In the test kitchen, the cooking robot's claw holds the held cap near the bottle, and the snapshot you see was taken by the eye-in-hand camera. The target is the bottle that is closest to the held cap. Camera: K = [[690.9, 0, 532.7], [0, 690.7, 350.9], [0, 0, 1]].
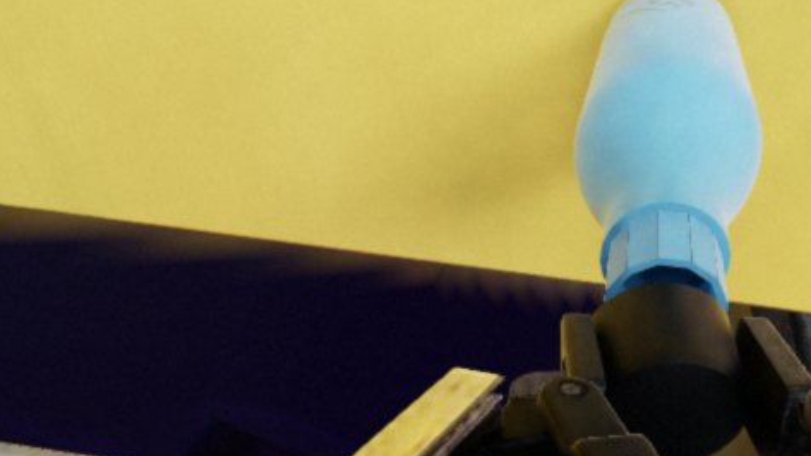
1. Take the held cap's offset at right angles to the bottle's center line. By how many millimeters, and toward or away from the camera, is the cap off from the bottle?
5.0 mm away from the camera.

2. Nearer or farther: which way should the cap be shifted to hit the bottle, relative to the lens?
Nearer

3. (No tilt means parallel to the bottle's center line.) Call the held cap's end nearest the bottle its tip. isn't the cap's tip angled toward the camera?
yes

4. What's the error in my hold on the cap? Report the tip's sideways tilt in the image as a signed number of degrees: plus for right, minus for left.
-6.6°

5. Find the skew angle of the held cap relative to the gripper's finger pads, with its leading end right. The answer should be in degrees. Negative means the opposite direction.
0.1
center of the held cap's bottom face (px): (655, 340)
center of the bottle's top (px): (664, 311)
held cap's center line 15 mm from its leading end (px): (662, 382)
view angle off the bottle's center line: 35.0°
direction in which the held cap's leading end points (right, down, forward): [0.01, -0.69, 0.73]
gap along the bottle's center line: 5.4 mm
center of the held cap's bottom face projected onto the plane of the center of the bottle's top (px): (655, 327)
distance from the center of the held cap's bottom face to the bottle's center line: 5.5 mm
